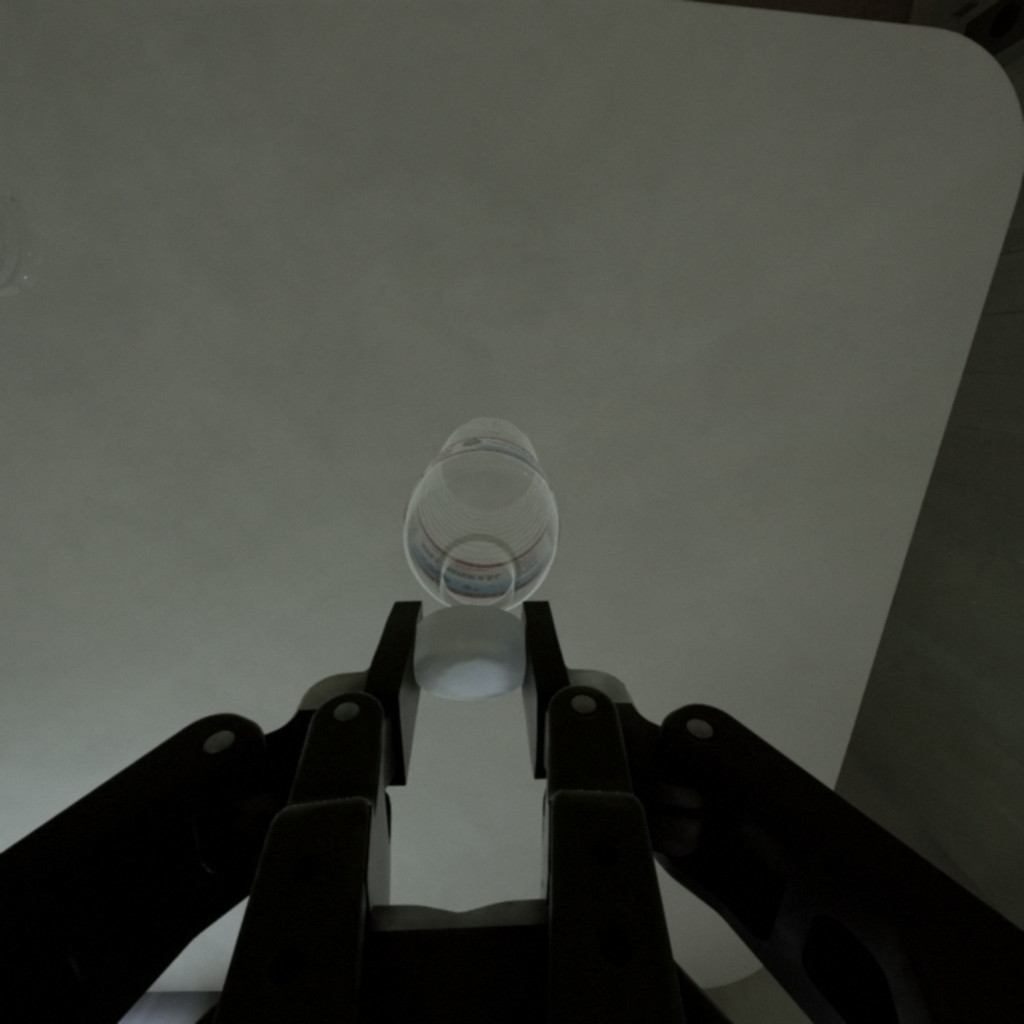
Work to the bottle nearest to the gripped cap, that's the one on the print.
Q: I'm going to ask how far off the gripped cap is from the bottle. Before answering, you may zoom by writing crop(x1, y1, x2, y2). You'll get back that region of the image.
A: crop(360, 520, 580, 740)
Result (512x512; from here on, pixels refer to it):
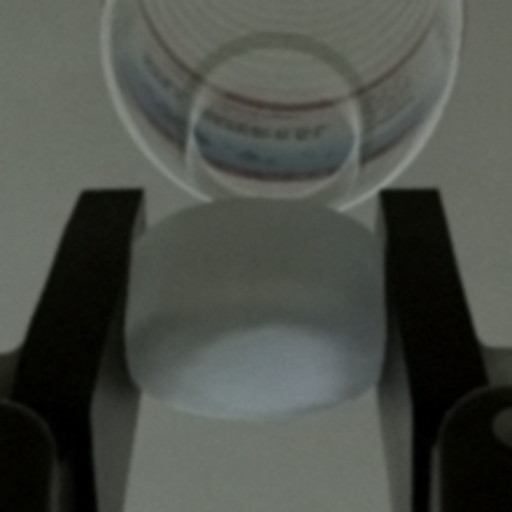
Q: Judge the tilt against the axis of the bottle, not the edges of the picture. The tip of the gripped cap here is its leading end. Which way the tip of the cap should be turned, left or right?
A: It should be turned to the right.
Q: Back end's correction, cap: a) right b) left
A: b
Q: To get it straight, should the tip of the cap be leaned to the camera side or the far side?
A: Lean it 29.0° to the far side.
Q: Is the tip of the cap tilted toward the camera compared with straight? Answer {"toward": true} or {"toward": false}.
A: {"toward": true}
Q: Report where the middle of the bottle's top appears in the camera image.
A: [272, 161]
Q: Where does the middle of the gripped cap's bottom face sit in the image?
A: [259, 266]
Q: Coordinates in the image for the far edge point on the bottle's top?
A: [266, 239]
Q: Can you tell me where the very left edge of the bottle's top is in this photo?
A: [184, 155]
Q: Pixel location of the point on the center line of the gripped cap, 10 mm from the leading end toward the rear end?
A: [257, 354]
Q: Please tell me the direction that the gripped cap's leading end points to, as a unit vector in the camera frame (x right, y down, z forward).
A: [-0.03, -0.72, 0.69]
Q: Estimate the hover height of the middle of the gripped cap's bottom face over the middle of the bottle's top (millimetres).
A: 25.0 mm
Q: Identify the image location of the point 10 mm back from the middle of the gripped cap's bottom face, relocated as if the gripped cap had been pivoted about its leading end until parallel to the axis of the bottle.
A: [255, 320]
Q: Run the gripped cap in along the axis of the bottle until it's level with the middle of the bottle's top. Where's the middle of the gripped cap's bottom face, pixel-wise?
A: [268, 162]
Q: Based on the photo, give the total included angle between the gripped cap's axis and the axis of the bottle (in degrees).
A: 29.1°
